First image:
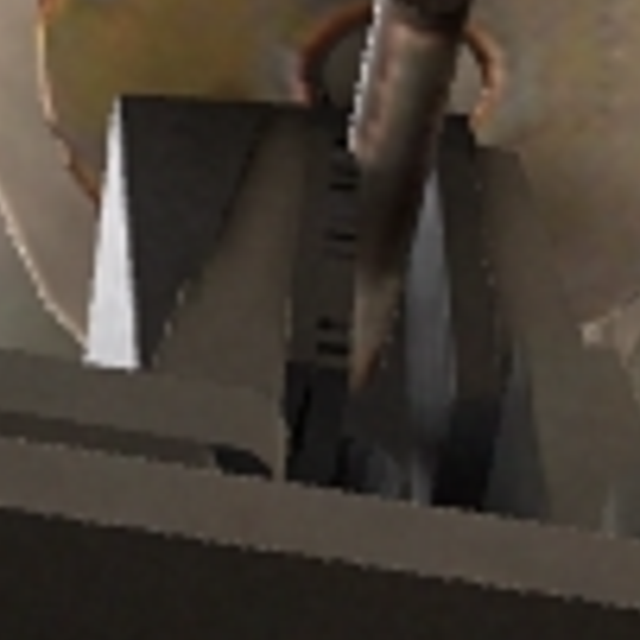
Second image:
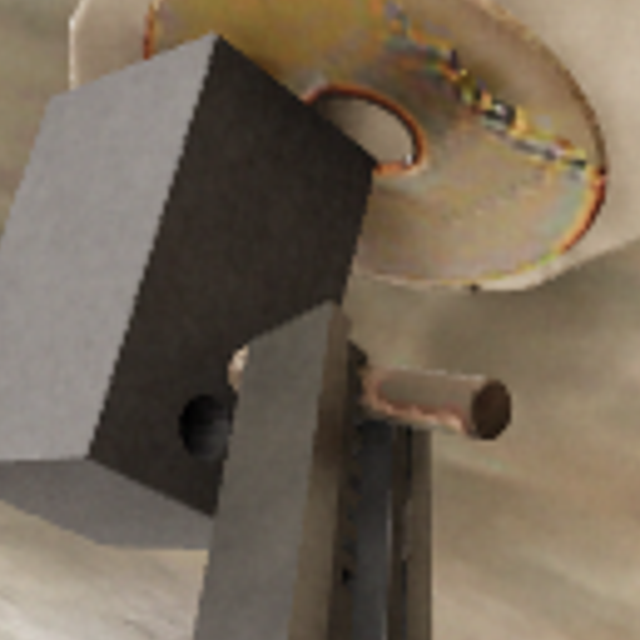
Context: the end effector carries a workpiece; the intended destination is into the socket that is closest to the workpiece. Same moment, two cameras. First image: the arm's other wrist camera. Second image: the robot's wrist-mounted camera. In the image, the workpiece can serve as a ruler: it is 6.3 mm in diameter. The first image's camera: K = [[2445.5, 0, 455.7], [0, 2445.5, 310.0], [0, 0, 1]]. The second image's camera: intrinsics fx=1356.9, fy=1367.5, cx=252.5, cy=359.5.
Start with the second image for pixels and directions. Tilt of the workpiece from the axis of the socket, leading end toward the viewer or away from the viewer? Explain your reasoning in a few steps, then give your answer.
If it were straight, the workpiece would be seen about 43° from end-on
It's seen about 36° from end-on
Its tail end leans 43 - 36 = 7° toward the viewer, so its leading end points away from the viewer
Answer: away
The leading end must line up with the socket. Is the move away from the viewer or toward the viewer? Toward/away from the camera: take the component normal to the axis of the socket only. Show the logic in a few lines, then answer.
The second image: leading end at (247, 371), socket at (205, 427)
The first image: leading end at (344, 359), socket at (349, 474)
Let g be the gap along the axis, d the offset away from the second image's camera, and s the offset downward in the second image
s ≈ -6.7 mm
In the second image it looks 5.9 mm out along the axis: 0.65 g + 0.76 d + 0.02 s = 5.9
In the first image it looks -2.3 mm across the axis (right is positive): 0.74 d + 0.67 s = -2.3
Solving: g = 5.8 mm, d = 3.0 mm
Answer: toward
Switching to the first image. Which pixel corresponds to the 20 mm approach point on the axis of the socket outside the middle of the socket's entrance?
(389, 286)
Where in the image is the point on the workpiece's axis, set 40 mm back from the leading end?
(421, 16)
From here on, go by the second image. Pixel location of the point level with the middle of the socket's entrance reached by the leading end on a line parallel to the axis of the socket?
(218, 374)
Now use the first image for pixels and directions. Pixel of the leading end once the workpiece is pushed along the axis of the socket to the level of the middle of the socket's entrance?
(334, 411)
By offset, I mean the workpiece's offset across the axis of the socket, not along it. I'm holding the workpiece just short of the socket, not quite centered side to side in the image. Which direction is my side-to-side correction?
Rightward.
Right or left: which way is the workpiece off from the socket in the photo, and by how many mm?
Left, 2.2 mm
